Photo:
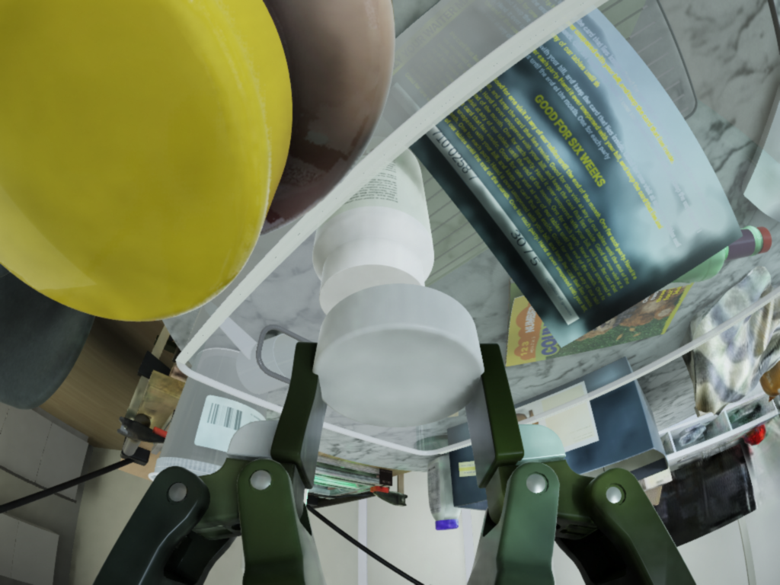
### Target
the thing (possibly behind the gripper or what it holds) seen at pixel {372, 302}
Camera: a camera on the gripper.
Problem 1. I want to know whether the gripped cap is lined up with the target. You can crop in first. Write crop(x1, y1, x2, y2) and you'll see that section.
crop(250, 110, 600, 460)
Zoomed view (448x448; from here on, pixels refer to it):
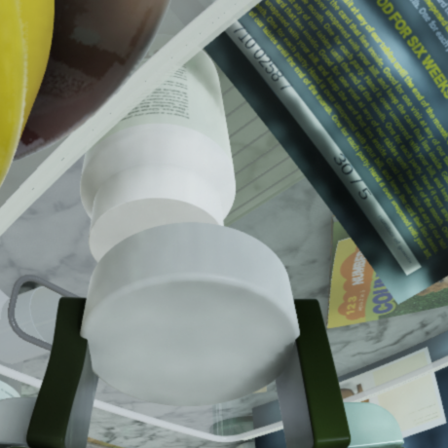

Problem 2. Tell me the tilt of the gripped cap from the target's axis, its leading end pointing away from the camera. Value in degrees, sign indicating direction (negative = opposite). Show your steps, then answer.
Leading end at (189, 300)
10 mm back along its center line: (189, 334)
If it were straight, that would be at (190, 337)
The difference has a component of 3.4 px nearer to the camera
At about 2.17 px/mm, that's 3.4 / 2.17 = 1.6 mm
Its back end leans asin(1.6 / 10) = 9° that way, so its leading end points further from the camera
So: 9

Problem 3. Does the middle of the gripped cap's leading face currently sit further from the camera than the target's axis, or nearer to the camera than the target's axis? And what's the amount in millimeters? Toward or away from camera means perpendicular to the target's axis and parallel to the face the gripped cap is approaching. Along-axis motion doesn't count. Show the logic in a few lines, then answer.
Leading end at (189, 300), target at (156, 246)
Gap along the axis ≈ 30.0 mm
Pushed straight on, it lands at (185, 207)
Its miss has a component of 38.9 px nearer to the camera
Scale that way ≈ 2.33 px/mm
Offset = 38.9 / 2.33 = 16.7 mm
So: nearer, 16.7 mm
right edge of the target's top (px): (225, 245)
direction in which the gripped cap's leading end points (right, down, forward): [0.01, -0.64, 0.77]
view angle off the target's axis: 51°
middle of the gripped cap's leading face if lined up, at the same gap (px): (155, 335)
